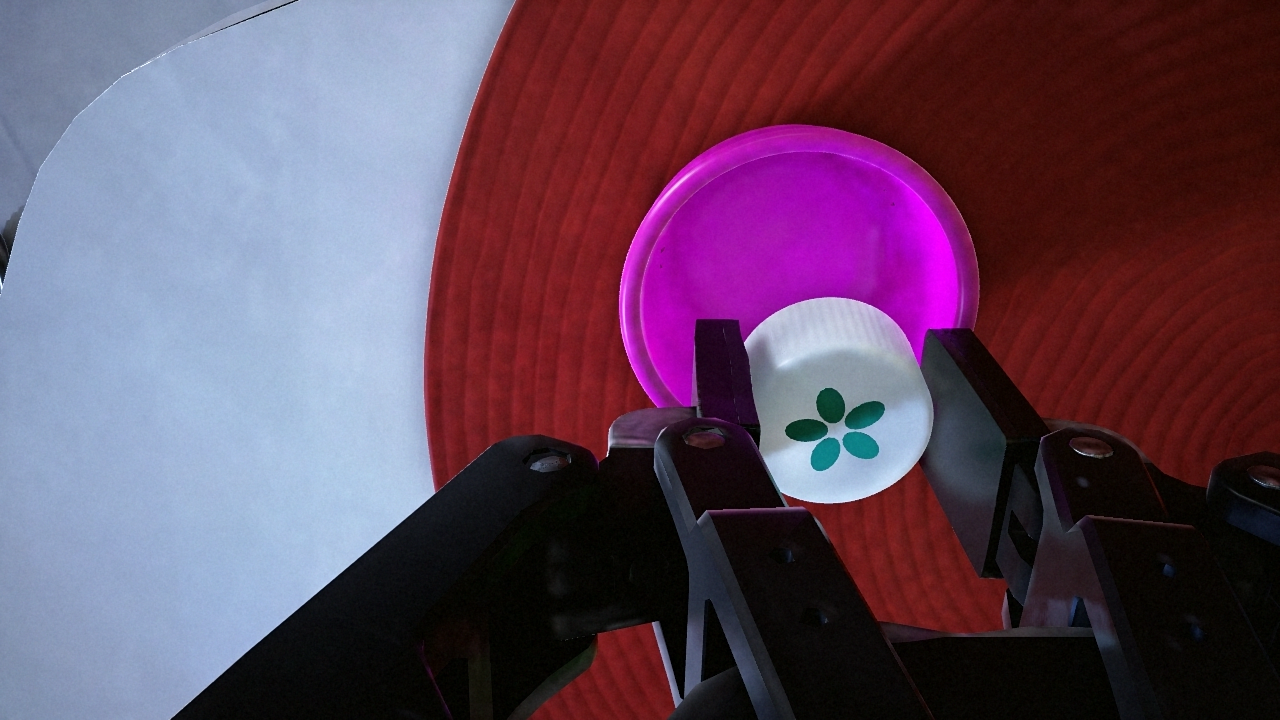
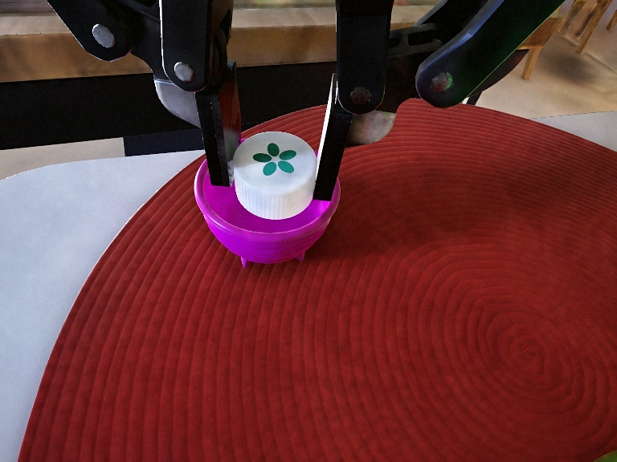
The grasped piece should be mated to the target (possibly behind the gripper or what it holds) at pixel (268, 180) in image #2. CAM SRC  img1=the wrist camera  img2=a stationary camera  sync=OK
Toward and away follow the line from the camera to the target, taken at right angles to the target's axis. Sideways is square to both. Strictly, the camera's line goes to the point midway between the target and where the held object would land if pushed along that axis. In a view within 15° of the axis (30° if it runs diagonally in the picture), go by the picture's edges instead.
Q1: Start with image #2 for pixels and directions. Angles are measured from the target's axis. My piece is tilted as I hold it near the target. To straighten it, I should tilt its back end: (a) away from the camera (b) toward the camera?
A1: a

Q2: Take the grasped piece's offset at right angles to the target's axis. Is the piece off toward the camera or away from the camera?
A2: toward the camera

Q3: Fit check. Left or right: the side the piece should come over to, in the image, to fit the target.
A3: Left

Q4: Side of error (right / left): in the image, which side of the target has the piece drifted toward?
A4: Right

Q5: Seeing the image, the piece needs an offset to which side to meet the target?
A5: The left
